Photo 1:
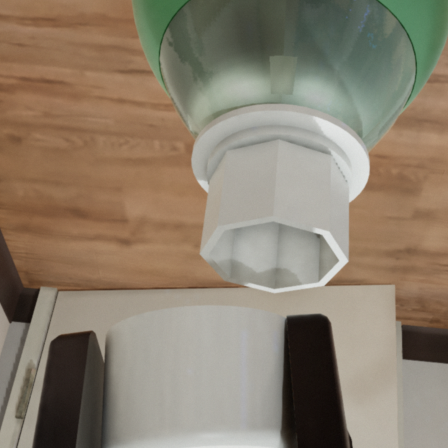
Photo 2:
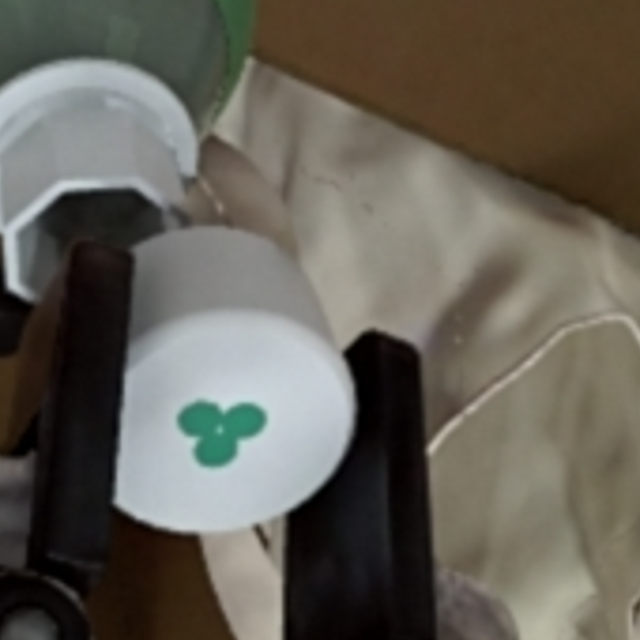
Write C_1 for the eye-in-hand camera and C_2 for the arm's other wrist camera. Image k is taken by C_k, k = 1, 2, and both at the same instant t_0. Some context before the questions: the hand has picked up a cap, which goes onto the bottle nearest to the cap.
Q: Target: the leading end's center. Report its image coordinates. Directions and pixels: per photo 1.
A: (202, 337)
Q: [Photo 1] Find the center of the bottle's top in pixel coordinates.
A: (274, 258)
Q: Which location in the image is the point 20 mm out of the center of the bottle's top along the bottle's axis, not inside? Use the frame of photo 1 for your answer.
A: (264, 371)
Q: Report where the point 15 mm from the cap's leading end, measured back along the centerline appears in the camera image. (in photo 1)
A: (204, 434)
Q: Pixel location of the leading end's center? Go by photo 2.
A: (198, 335)
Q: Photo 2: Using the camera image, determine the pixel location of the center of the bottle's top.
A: (98, 252)
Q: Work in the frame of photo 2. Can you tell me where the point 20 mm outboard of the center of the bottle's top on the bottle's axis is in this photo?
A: (120, 367)
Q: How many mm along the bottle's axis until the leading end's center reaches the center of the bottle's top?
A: 14.0 mm
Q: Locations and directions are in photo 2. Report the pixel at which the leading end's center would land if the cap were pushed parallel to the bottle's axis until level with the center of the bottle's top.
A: (178, 259)
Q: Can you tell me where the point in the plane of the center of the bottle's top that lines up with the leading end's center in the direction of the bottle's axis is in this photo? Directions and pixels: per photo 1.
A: (213, 260)
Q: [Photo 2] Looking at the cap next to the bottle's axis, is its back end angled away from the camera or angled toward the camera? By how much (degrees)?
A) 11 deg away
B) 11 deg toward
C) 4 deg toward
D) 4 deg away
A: B
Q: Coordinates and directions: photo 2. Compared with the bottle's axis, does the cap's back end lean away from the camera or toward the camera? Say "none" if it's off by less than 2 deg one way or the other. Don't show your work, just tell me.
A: Toward
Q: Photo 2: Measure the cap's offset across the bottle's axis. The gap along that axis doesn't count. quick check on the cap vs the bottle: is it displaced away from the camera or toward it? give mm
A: away from the camera, 4.2 mm
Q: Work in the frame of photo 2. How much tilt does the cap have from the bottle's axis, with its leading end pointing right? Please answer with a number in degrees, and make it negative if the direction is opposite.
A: 1
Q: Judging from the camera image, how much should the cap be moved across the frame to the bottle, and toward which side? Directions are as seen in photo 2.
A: 9.7 mm toward the left
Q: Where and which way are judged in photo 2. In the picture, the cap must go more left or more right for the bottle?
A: More left
